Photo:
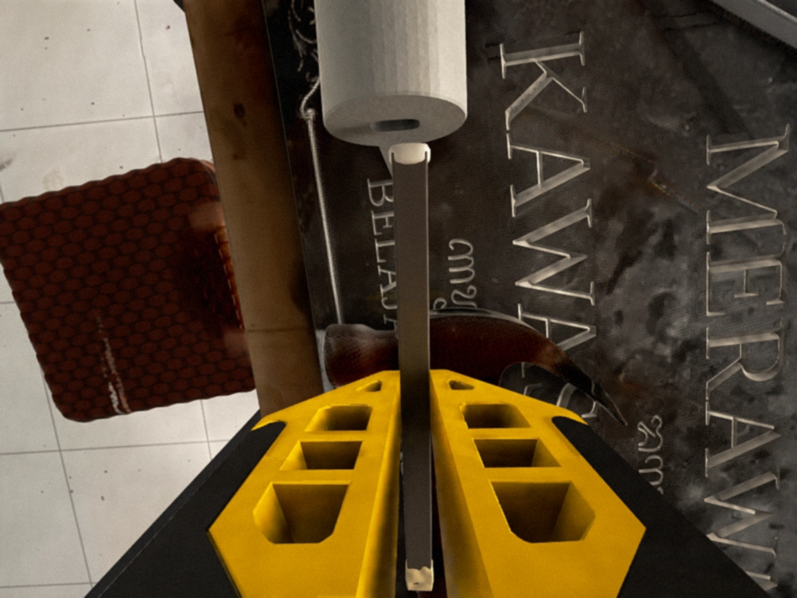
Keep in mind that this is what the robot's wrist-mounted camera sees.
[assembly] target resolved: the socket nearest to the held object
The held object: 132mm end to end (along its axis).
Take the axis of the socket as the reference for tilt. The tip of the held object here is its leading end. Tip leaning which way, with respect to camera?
Toward the camera.

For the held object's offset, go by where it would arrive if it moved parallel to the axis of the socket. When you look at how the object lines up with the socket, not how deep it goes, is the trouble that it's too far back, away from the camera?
No

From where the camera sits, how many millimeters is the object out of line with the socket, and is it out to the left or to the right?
3.0 mm, to the right
